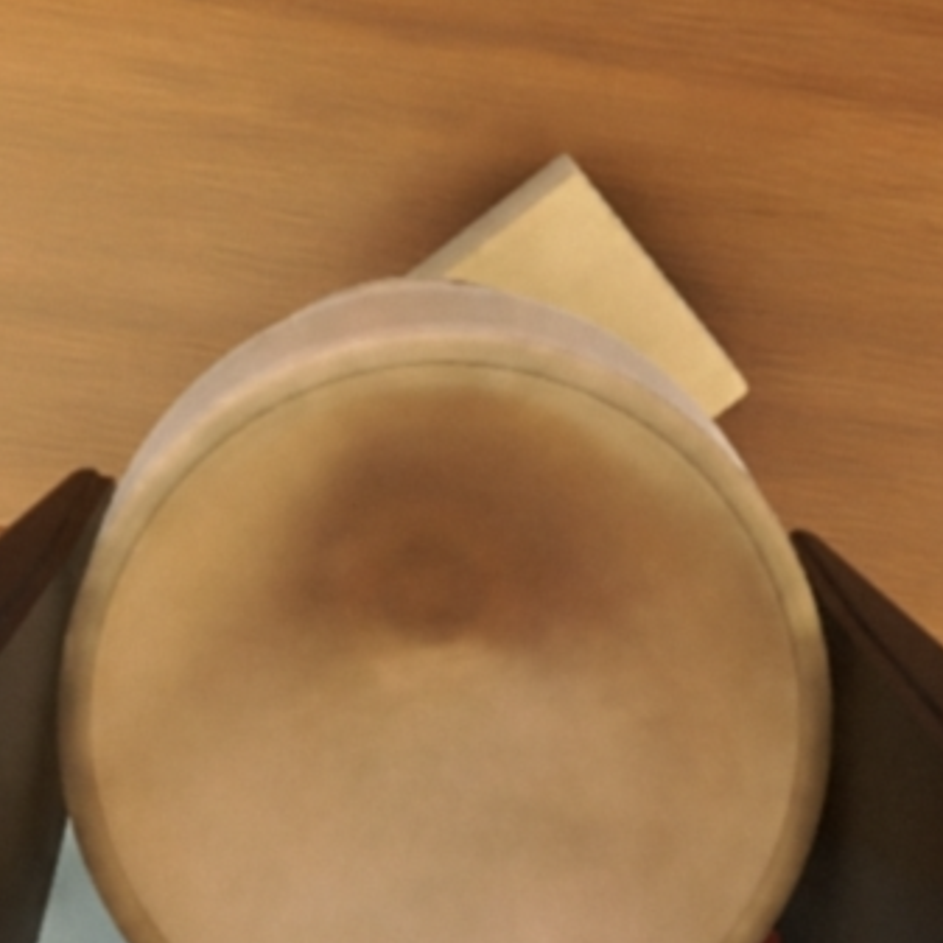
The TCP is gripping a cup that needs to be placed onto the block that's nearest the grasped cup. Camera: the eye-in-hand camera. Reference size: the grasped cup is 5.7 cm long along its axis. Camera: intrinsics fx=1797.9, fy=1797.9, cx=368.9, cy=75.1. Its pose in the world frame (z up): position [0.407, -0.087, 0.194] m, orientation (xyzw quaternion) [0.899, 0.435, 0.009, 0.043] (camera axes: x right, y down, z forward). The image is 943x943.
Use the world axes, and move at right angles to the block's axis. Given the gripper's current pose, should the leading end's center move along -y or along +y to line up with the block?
+y
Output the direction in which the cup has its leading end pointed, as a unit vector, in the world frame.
[0.06, -0.07, -1.00]
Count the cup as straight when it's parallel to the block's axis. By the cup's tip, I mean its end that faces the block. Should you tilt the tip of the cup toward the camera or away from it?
toward
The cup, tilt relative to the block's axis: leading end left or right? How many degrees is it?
Left, 2°
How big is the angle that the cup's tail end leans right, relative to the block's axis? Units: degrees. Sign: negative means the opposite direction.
+2
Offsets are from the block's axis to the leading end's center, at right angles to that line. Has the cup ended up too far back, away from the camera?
Yes
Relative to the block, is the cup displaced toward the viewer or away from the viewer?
Away from the viewer
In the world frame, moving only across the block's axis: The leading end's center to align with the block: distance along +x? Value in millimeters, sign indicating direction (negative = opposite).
+2.2
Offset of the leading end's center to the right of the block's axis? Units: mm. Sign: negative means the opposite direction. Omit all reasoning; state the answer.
-14.3
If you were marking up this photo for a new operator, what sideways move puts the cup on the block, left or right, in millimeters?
Right, 14.3 mm
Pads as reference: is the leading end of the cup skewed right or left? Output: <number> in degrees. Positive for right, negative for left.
0
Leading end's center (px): (419, 501)
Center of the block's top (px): (550, 369)
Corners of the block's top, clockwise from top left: (347, 346), (578, 167), (755, 392), (523, 567)
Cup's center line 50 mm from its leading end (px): (439, 686)
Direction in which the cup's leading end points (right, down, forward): [0.00, 0.00, 1.00]
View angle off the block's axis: 15°
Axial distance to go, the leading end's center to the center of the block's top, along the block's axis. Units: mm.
Hard to tell from nearly end-on: about 10 to 30 mm. A look from the side would settle it.
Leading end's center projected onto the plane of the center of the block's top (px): (418, 443)
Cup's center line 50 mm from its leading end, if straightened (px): (424, 755)
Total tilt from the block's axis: 5°
